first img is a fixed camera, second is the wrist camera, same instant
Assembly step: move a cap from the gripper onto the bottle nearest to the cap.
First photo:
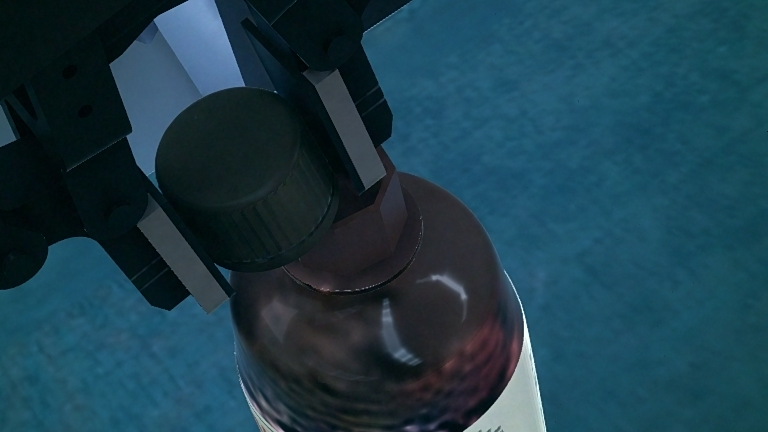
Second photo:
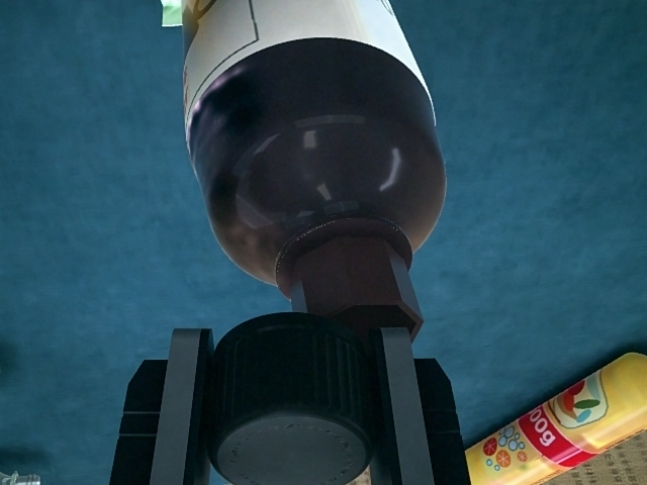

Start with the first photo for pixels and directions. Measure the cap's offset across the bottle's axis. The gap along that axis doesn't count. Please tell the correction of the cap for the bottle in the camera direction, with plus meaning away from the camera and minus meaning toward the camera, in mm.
+5 mm
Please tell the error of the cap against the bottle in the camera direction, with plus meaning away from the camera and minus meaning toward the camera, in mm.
-5 mm
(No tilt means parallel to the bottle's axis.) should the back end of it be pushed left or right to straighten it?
right
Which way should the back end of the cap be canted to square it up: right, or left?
It should be canted right.
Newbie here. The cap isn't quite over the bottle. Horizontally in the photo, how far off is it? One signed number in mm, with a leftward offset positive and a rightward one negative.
+14 mm
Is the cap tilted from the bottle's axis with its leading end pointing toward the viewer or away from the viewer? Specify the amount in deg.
toward, 3°
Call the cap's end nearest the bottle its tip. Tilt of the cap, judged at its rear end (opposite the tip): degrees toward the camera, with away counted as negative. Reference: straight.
-3°
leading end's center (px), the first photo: [264, 206]
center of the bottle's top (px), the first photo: [331, 176]
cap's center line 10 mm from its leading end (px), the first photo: [245, 176]
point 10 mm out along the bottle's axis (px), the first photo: [321, 146]
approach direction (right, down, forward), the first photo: [0.16, 0.57, 0.81]
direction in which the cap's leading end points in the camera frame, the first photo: [0.30, 0.55, 0.78]
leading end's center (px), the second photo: [290, 364]
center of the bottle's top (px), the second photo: [361, 337]
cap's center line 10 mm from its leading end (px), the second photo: [291, 409]
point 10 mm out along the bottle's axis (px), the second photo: [372, 381]
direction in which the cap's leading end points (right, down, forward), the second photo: [-0.05, -0.68, 0.73]
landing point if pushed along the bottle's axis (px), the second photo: [287, 345]
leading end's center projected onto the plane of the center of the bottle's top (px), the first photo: [269, 219]
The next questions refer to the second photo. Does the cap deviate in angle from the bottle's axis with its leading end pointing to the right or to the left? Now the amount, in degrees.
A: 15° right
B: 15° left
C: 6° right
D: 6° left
C
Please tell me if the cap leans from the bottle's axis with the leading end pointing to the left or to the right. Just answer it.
right
